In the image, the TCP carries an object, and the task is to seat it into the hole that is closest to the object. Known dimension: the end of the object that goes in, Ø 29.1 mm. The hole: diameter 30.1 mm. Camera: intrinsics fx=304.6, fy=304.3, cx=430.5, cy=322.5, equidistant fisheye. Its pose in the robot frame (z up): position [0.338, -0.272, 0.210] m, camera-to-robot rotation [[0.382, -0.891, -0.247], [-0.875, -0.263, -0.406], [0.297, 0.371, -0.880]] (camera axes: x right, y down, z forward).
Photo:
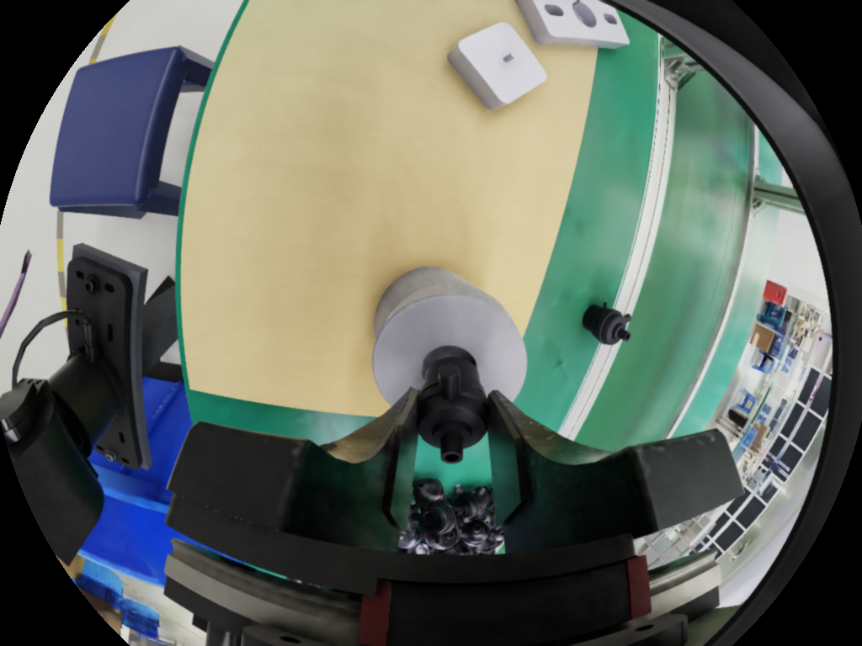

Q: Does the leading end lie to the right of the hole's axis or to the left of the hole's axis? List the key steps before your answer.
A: Leading end at (452, 378), hole at (449, 370)
Gap along the axis ≈ 4.8 mm
Pushed straight in, it lands at (452, 373)
Its miss has a component of 3.3 px to the right
Scale that way ≈ 1.85 px/mm
Offset = 3.3 / 1.85 = 1.8 mm
Answer: right
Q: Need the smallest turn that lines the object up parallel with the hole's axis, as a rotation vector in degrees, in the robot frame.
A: [-4, 8, -4]
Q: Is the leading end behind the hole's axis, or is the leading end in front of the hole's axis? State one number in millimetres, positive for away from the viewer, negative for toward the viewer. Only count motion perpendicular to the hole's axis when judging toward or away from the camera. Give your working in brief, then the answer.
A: Leading end at (452, 378), hole at (449, 370)
Gap along the axis ≈ 4.8 mm
Pushed straight in, it lands at (452, 373)
Its miss has a component of 2.9 px away from the viewer
Scale that way ≈ 1.6 px/mm
Offset = 2.9 / 1.6 = 1.8 mm
Answer: 1.8
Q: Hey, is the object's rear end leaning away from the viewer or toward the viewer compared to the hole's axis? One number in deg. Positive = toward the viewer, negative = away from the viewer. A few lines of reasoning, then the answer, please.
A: Leading end at (452, 378)
50 mm back along its center line: (451, 457)
If it were straight, that would be at (450, 443)
The difference has a component of 14.7 px away from the viewer
At about 1.75 px/mm, that's 14.7 / 1.75 = 8.4 mm
Its rear end leans asin(8.4 / 50) = 10° that way, so its leading end points toward the viewer
Answer: -10
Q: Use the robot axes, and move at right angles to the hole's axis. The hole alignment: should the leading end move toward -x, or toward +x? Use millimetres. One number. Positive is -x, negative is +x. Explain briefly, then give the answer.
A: Move to the right ≈ -1.8 mm, along [0.38, -0.85, 0.36]
Move away from the viewer ≈ -1.8 mm, along [-0.92, -0.39, 0.04]
x: -1.8 × 0.38 + -1.8 × -0.92 = 1.0 mm
Answer: -1.0
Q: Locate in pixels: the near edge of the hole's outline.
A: (449, 345)
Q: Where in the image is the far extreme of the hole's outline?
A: (448, 394)
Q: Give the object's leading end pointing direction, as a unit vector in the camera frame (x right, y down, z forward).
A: [0.06, -0.50, 0.86]
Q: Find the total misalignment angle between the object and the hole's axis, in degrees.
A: 10
